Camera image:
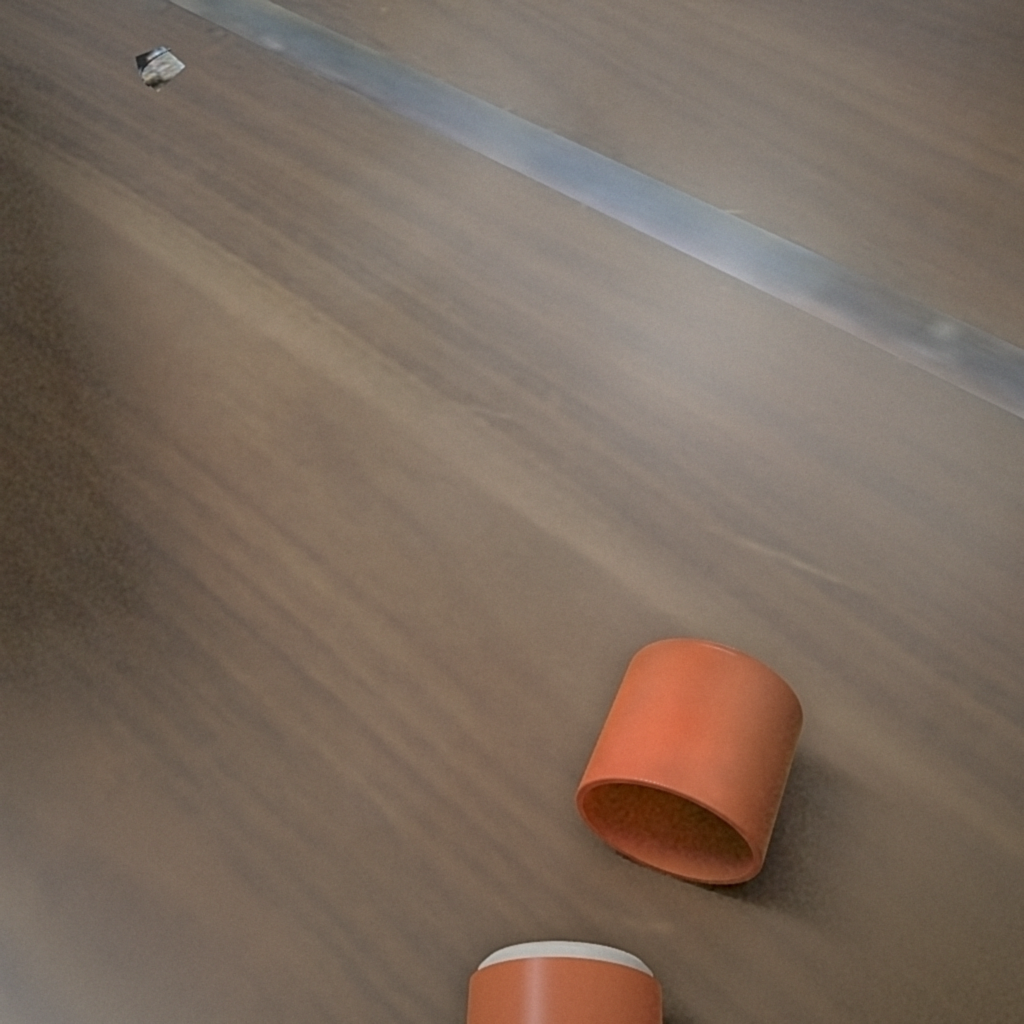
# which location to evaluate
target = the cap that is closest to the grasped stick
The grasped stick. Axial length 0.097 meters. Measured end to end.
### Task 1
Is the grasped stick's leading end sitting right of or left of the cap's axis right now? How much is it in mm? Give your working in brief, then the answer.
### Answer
Leading end at (565, 967), cap at (666, 833)
Gap along the axis ≈ 22.6 mm
Pushed straight in, it lands at (622, 816)
Its miss has a component of 46.9 px left
Scale that way ≈ 7.24 px/mm
Offset = 46.9 / 7.24 = 6.5 mm
So: Left, 6.5 mm
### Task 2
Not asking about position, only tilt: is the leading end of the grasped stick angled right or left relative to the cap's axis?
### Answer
Left
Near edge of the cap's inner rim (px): (681, 796)
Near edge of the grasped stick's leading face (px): (573, 939)
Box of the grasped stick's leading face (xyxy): [478, 938, 653, 992]
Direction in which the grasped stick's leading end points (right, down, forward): [0.05, -0.79, 0.61]
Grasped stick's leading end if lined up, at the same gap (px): (612, 987)
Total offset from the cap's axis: 6.5 mm
